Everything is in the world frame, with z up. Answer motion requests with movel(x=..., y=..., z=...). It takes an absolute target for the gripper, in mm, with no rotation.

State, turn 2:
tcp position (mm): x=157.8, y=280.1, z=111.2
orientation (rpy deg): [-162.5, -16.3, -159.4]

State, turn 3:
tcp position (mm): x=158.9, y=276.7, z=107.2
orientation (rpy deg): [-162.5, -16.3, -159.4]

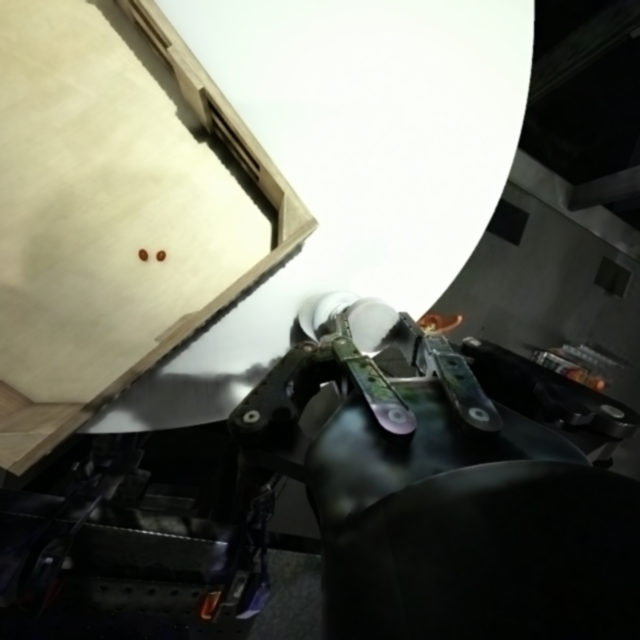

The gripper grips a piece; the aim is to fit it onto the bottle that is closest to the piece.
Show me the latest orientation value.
[-162.5, -16.3, -159.4]
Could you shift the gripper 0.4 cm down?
movel(x=158.9, y=276.7, z=103.2)
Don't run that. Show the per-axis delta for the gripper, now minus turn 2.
x=1.1, y=-3.4, z=-4.0
